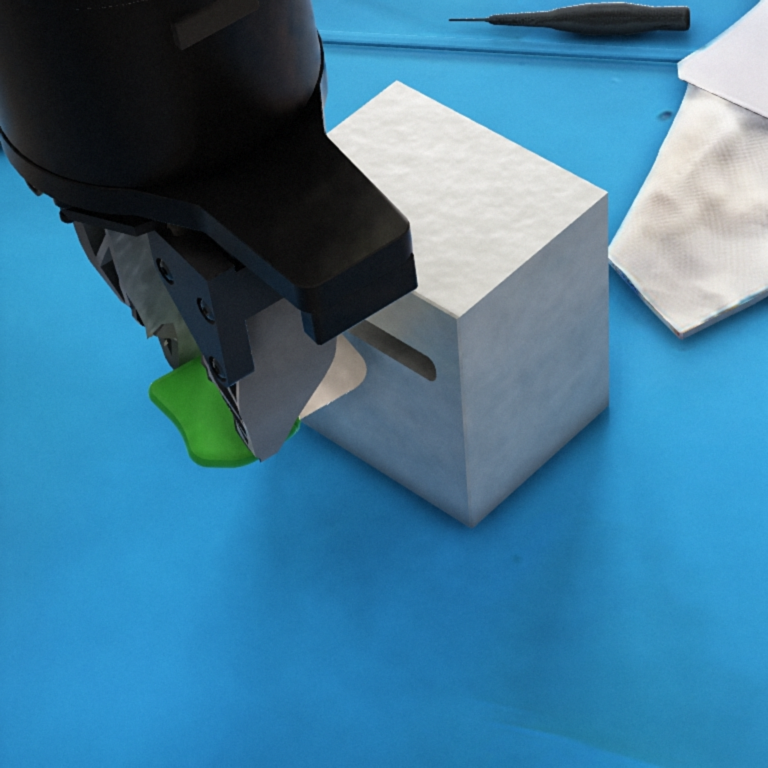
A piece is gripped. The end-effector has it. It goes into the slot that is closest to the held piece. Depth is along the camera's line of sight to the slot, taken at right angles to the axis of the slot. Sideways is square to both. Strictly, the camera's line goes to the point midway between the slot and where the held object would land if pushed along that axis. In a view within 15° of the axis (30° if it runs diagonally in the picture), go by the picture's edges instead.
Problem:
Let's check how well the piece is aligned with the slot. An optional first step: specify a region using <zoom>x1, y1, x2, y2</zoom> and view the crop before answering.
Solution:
<zoom>120, 180, 500, 560</zoom>
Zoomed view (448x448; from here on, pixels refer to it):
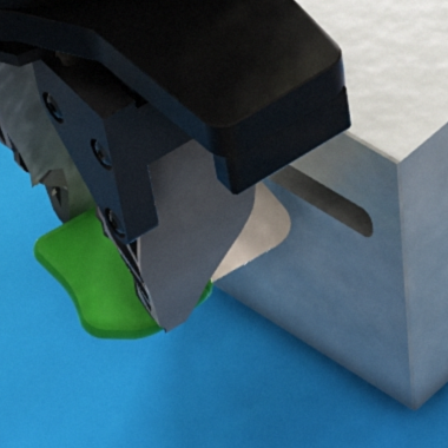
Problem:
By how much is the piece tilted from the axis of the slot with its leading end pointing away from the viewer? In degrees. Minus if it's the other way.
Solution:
-6
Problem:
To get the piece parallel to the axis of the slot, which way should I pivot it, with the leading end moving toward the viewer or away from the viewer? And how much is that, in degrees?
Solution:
Away, 6°
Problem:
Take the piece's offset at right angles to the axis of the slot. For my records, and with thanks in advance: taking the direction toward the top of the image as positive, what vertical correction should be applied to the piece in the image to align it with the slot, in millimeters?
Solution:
-7.2 mm
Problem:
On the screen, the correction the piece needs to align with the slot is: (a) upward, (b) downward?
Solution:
(b) downward
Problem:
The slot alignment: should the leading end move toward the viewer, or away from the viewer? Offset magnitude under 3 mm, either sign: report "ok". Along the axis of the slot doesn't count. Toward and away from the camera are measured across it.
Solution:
Toward
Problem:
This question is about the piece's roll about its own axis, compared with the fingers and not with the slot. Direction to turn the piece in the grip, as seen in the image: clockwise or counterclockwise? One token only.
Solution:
counterclockwise
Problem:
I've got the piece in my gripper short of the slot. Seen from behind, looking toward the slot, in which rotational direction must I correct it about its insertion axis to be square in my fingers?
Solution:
Counter-clockwise
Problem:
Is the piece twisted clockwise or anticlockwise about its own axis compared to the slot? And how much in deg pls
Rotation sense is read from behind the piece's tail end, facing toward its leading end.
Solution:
Clockwise, 16°
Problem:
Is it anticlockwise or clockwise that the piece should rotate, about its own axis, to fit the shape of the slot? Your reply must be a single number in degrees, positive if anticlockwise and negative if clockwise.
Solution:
+16
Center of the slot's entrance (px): (313, 192)
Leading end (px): (265, 185)
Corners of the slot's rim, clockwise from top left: (254, 143), (371, 213), (373, 241), (257, 172)
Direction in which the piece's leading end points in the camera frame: [0.79, -0.48, 0.39]
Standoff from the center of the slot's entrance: 2.3 mm
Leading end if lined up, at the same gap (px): (305, 199)
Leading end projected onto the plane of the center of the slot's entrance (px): (273, 178)
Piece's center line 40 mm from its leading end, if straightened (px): (124, 300)
